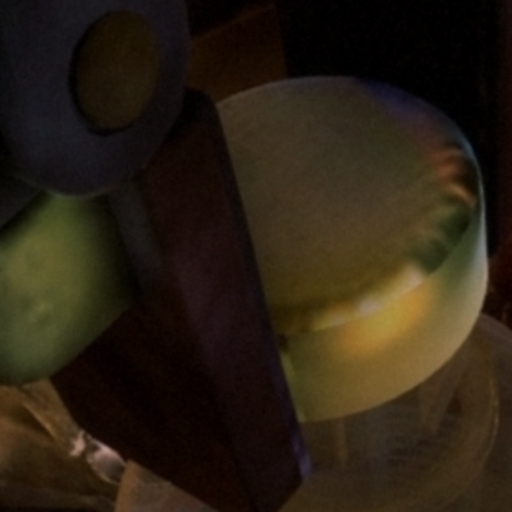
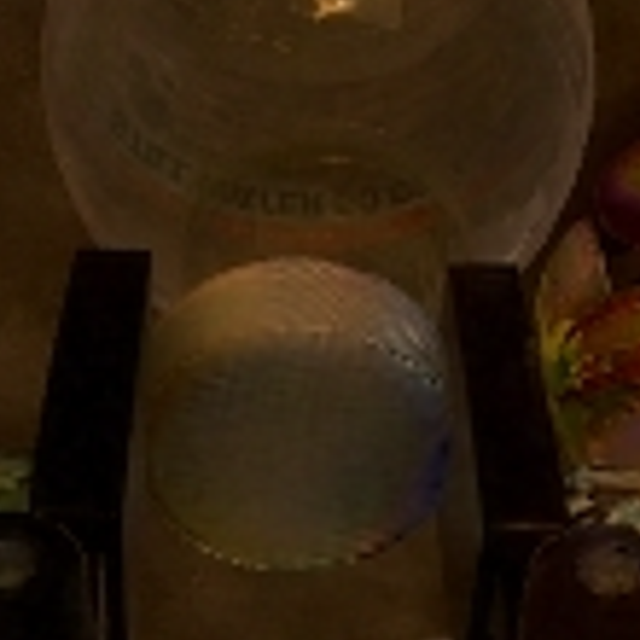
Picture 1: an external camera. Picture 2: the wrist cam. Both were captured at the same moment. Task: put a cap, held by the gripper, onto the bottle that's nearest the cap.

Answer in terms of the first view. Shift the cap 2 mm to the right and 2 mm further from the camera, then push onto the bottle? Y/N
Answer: No. Swing the cap's tail end 3° to the right and 3° nearer to the camera, pivoting on its leading end. Then make that move, and push it straight on.
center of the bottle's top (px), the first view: (338, 318)
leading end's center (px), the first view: (313, 285)
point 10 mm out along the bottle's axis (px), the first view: (330, 241)
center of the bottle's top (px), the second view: (327, 332)
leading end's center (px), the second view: (295, 387)
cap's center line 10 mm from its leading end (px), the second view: (296, 457)
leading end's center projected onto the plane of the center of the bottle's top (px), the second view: (294, 334)
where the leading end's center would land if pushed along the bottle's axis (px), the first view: (320, 342)
